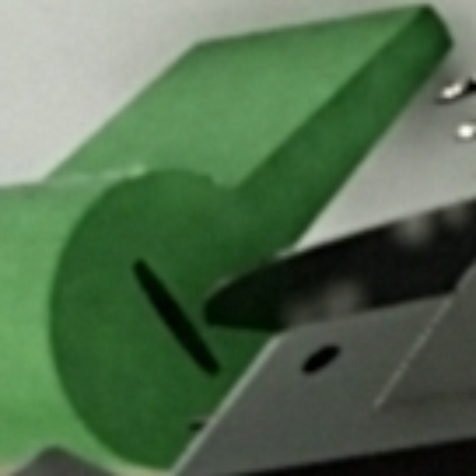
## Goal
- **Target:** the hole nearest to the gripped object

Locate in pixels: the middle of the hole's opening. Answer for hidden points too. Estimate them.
[176, 320]

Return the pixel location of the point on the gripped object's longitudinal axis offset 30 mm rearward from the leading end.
[388, 280]

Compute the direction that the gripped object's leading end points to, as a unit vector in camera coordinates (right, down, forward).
[-0.74, 0.15, 0.65]

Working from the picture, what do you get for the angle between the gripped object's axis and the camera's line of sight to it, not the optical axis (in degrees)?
43 degrees

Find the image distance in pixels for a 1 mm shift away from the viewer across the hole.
6.8

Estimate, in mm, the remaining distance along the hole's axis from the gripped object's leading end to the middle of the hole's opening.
3.0 mm

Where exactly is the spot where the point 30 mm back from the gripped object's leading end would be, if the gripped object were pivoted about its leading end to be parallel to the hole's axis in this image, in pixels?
[371, 311]

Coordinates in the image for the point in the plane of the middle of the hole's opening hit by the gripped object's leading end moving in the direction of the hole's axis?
[189, 317]

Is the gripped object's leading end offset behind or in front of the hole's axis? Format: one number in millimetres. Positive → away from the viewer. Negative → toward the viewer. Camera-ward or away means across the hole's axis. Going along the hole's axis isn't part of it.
1.9

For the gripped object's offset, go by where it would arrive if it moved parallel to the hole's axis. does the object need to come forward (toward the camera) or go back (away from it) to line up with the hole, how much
forward, 1.9 mm

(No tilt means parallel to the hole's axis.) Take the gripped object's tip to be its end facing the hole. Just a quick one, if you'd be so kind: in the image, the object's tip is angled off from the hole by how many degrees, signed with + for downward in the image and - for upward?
+7°

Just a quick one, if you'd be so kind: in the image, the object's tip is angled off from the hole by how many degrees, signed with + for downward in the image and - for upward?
+7°

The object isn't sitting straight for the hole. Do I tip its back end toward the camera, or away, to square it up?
Toward

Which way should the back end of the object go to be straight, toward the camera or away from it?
Toward the camera, by 6°.
